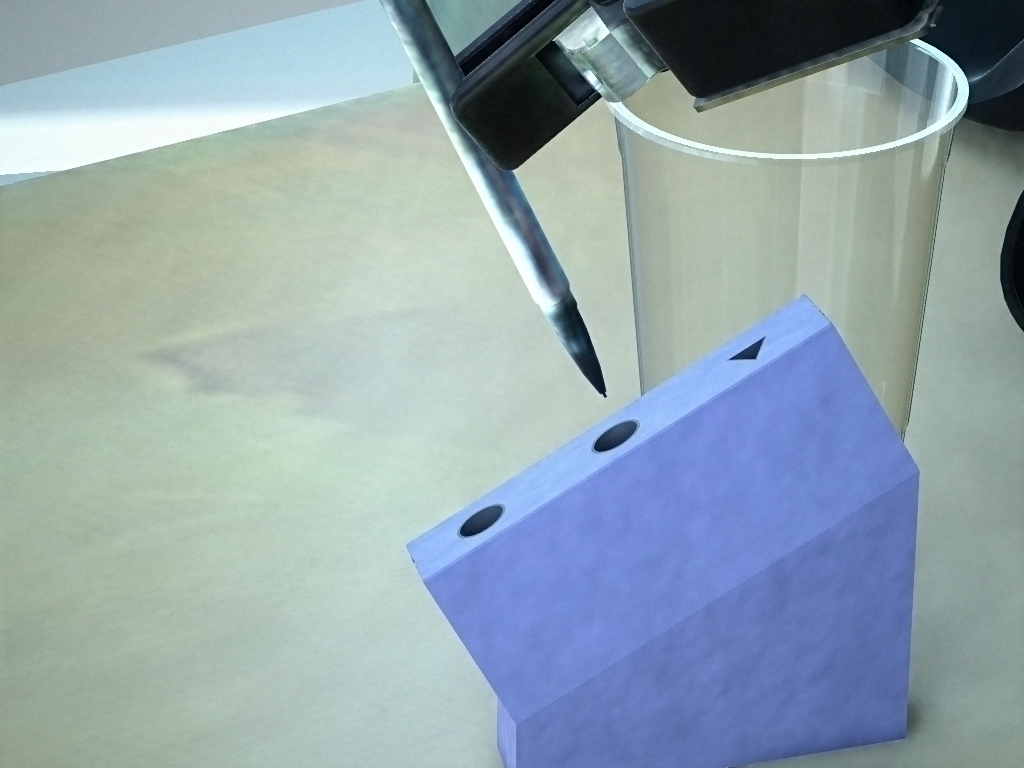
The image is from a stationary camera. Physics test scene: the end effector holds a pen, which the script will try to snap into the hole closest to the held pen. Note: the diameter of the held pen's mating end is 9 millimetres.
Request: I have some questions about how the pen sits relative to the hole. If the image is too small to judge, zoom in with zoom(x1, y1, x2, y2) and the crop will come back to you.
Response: zoom(470, 290, 690, 510)
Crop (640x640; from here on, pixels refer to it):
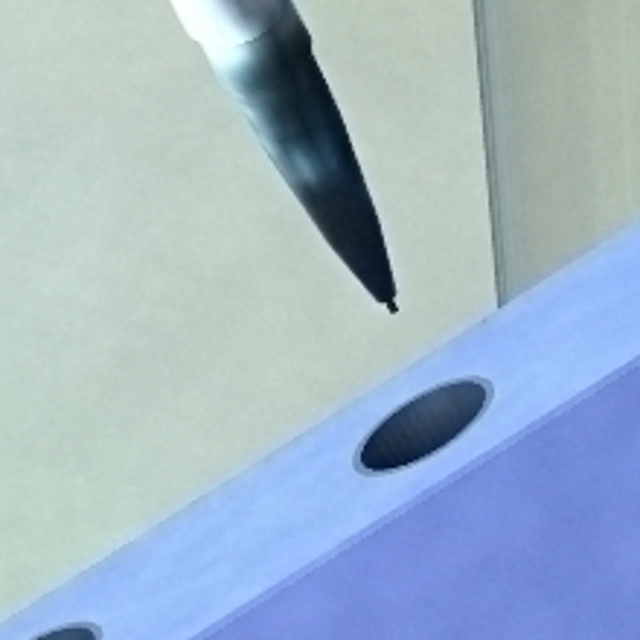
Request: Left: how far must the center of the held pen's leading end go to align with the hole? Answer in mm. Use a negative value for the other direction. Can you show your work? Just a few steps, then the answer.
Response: Leading end at (394, 311), hole at (423, 426)
Gap along the axis ≈ 10.5 mm
Pushed straight in, it lands at (461, 419)
Its miss has a component of 36.0 px right
Scale that way ≈ 13.0 px/mm
Offset = 36.0 / 13.0 = 2.8 mm
Final answer: 2.8
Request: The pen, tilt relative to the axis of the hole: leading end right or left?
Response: Left
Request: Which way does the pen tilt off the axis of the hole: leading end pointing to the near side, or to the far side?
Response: Far side
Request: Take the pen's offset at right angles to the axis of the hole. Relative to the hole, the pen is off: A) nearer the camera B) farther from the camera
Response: A
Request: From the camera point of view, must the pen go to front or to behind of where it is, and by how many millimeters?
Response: To behind, 3.0 mm
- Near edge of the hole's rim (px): (437, 449)
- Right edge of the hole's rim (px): (486, 387)
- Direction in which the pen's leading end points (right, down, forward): [0.40, 0.76, 0.52]
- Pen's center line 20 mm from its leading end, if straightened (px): (264, 102)
